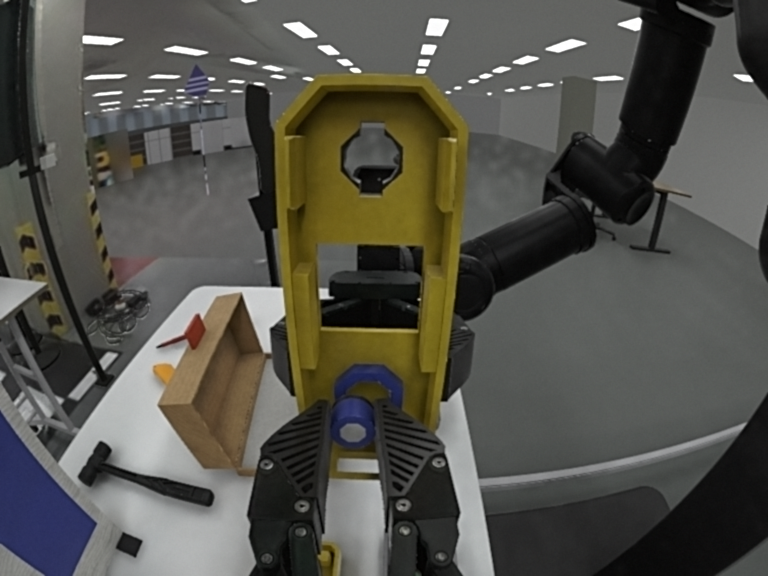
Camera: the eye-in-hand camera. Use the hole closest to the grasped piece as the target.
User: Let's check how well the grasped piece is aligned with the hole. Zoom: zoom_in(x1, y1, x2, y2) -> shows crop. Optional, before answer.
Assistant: zoom_in(290, 340, 430, 480)
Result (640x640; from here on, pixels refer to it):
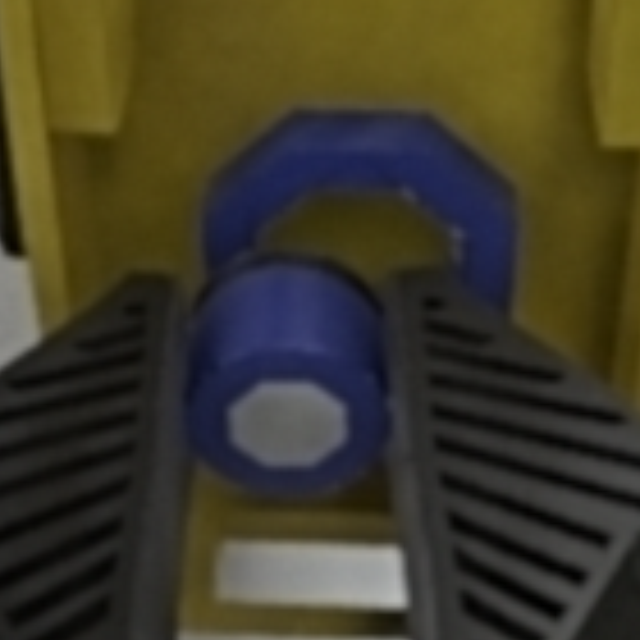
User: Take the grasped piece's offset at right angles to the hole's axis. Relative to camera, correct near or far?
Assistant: Near
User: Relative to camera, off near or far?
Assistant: Far
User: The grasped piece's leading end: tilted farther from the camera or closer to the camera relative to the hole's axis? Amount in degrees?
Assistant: 4° farther
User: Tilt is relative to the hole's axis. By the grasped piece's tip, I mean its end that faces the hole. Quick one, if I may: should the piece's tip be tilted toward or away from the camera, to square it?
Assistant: Toward
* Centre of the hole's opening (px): (357, 274)
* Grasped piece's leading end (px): (286, 312)
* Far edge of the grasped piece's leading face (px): (282, 380)
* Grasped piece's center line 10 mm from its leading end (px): (286, 367)
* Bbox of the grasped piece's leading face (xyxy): [195, 240, 376, 379]
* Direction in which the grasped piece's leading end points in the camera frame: [-0.08, -0.33, 0.94]
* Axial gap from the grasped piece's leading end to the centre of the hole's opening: 0.0025 m
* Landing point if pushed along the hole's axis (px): (287, 298)
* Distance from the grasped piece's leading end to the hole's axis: 0.0091 m
